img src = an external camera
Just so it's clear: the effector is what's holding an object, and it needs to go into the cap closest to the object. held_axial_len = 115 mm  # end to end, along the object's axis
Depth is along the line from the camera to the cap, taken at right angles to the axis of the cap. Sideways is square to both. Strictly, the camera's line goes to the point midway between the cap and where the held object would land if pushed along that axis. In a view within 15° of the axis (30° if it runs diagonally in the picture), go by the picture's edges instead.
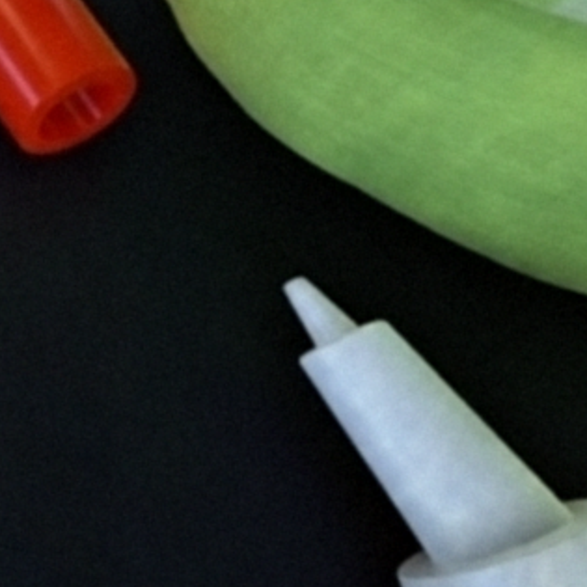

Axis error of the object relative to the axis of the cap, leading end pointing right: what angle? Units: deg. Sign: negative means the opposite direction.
0.7

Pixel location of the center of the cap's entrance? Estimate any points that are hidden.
(77, 113)

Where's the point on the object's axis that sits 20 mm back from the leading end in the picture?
(474, 506)

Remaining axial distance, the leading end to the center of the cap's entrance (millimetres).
26.7 mm

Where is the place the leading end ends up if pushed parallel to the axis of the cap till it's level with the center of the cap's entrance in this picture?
(132, 88)
